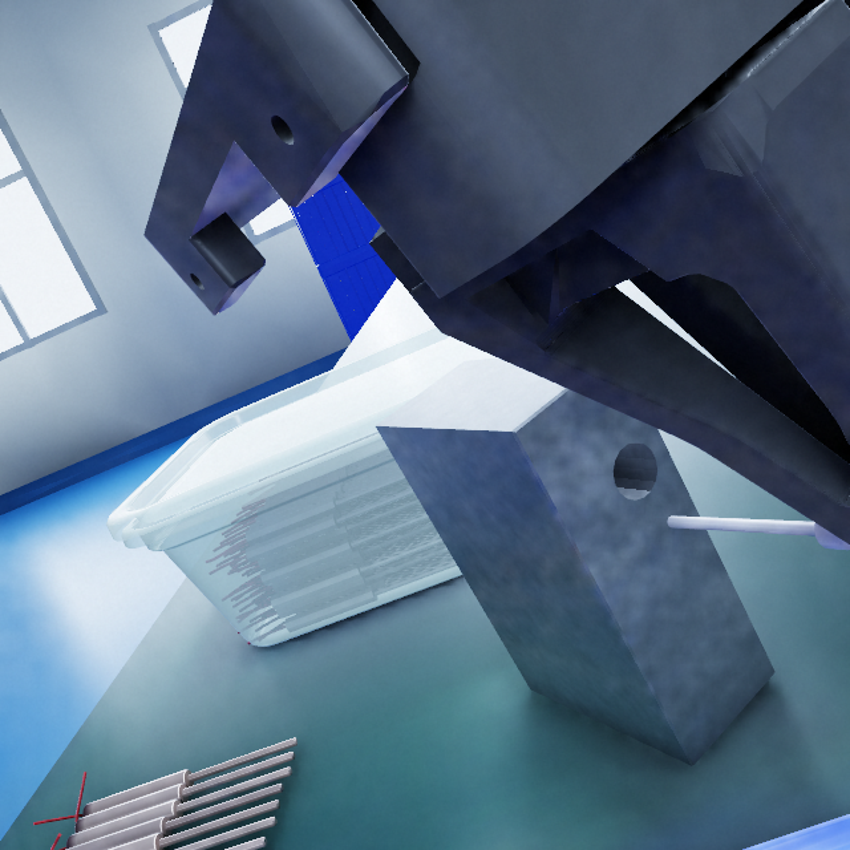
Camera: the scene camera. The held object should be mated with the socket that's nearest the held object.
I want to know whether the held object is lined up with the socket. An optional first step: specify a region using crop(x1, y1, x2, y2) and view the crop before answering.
crop(540, 400, 830, 690)
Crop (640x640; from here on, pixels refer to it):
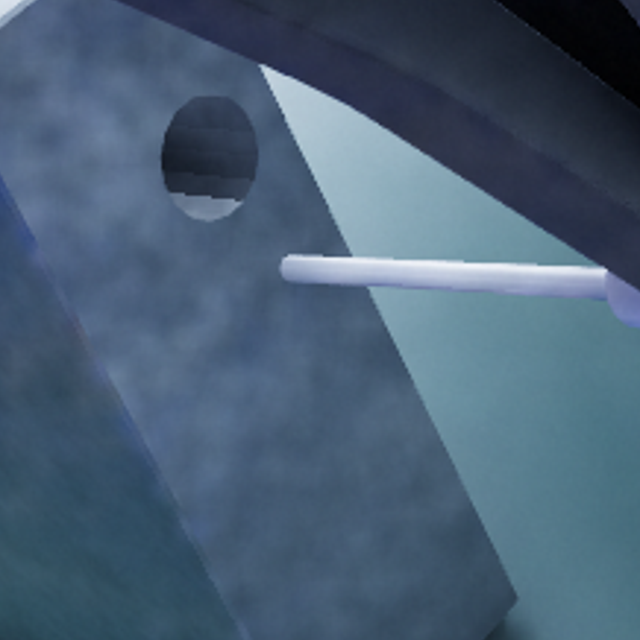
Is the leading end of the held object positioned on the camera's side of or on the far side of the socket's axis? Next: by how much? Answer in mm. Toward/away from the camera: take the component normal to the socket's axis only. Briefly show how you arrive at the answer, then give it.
Leading end at (287, 268), socket at (210, 157)
Gap along the axis ≈ 8.5 mm
Pushed straight in, it lands at (220, 258)
Its miss has a component of 21.0 px away from the camera
Scale that way ≈ 8.2 px/mm
Offset = 21.0 / 8.2 = 2.6 mm
Final answer: far side, 2.6 mm
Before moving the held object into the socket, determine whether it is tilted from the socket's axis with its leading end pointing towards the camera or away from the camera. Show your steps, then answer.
Leading end at (287, 268)
30 mm back along its center line: (560, 283)
If it were straight, that would be at (576, 312)
The difference has a component of 17.6 px towards the camera
At about 8.91 px/mm, that's 17.6 / 8.91 = 2.0 mm
Its rear end leans asin(2.0 / 30) = 4° that way, so its leading end points away from the camera
Final answer: away
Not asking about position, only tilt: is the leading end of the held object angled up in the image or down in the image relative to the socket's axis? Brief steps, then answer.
Leading end at (287, 268)
30 mm back along its center line: (560, 283)
If it were straight, that would be at (576, 312)
The difference has a component of 27.0 px up in the image
At about 13.3 px/mm, that's 27.0 / 13.3 = 2.0 mm
Its rear end leans asin(2.0 / 30) = 4° that way, so its leading end points down in the image
Final answer: down
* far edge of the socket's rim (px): (258, 163)
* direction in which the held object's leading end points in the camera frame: [-0.43, 0.06, 0.90]
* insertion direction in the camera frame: [-0.48, -0.02, 0.88]
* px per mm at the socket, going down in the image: 10.8
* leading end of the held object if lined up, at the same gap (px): (277, 163)
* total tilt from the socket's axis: 5 degrees
